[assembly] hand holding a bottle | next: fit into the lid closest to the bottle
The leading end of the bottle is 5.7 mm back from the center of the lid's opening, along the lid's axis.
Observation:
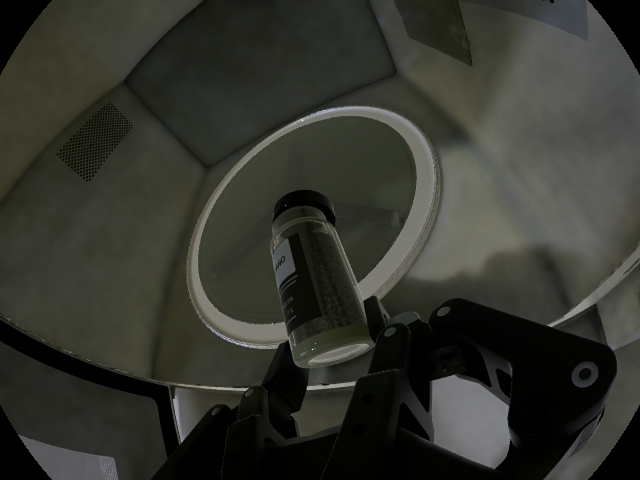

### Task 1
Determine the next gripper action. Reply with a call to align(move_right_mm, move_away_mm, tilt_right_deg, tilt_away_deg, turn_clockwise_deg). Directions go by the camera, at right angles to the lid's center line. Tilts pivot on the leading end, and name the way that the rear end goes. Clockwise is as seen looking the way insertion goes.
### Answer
align(3.5, 3.5, -11, 2, 0)
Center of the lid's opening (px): [304, 223]
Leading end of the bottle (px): [299, 226]
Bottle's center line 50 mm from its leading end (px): [317, 289]
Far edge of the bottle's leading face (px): [300, 244]
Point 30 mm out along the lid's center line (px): [305, 258]
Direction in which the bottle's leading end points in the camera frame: [-0.26, -0.73, 0.63]
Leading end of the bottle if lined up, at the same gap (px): [304, 229]
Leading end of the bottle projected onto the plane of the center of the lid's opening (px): [299, 220]
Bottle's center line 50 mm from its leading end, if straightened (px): [301, 293]
